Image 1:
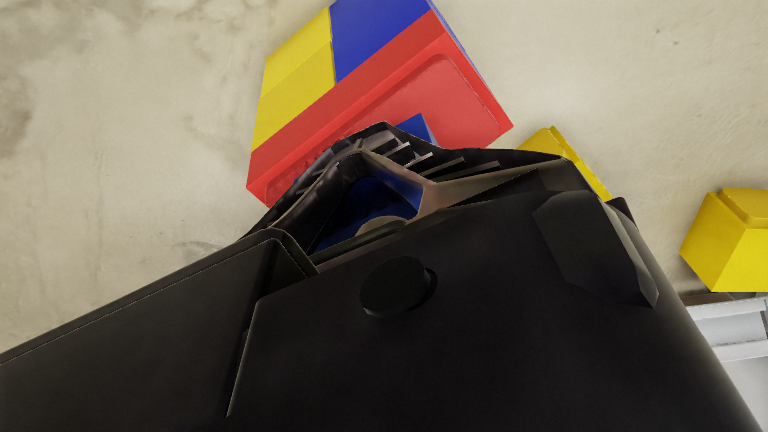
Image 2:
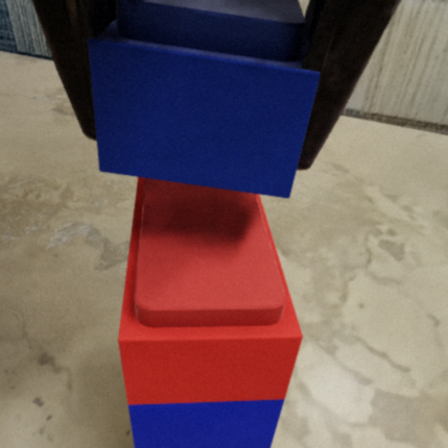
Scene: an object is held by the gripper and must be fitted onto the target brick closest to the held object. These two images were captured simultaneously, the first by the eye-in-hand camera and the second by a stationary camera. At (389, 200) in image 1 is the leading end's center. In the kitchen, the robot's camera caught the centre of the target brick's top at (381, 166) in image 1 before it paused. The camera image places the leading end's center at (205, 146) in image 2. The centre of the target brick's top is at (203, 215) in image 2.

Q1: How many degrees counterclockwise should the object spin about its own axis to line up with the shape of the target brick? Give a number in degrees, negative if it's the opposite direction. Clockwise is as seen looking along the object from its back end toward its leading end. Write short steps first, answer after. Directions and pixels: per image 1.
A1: Across its leading end, its midline runs from (329, 230) to (451, 169)
Matched to the target brick, that would run from (336, 238) to (445, 160)
So it's rolled about 10° clockwise
Answer: 10

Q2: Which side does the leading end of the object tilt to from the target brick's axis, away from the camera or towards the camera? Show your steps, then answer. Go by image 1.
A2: If it were straight, the object would be seen about 34° from end-on
It's seen about 32° from end-on
Its back end leans 34 - 32 = 2° towards the camera, so its leading end points away from the camera
Answer: Away

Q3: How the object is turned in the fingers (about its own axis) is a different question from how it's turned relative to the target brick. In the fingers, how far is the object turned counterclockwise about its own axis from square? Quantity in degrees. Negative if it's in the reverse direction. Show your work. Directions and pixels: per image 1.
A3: Across its leading end, its midline runs from (329, 230) to (451, 169)
Square in the fingers, that would run from (329, 230) to (451, 168)
So it's rolled about 0°
Answer: 0

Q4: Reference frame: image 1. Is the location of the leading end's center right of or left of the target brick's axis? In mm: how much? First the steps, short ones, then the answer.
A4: Leading end at (389, 200), target brick at (381, 166)
Gap along the axis ≈ 15.5 mm
Pushed straight on, it lands at (382, 166)
Its miss has a component of 1.1 px right
Scale that way ≈ 3.95 px/mm
Offset = 1.1 / 3.95 = 0.3 mm
Answer: 0.3 mm right

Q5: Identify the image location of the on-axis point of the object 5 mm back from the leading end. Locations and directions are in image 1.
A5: (391, 212)

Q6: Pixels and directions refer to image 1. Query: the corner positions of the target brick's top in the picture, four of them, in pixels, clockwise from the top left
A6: (258, 198), (447, 53), (506, 134), (327, 258)

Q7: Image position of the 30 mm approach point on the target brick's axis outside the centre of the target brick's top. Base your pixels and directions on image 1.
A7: (396, 238)

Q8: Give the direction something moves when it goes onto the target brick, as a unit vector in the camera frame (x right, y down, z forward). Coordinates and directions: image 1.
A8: [-0.11, -0.57, 0.81]

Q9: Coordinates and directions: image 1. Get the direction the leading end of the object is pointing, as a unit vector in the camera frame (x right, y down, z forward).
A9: [-0.09, -0.54, 0.84]

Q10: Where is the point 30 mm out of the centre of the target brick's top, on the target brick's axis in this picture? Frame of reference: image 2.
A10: (209, 63)

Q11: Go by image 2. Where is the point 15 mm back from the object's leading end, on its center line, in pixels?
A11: (212, 60)

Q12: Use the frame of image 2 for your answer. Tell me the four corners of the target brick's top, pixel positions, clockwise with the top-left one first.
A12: (146, 156), (246, 158), (291, 307), (131, 309)

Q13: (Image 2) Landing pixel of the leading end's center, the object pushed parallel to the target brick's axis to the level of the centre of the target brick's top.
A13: (202, 215)
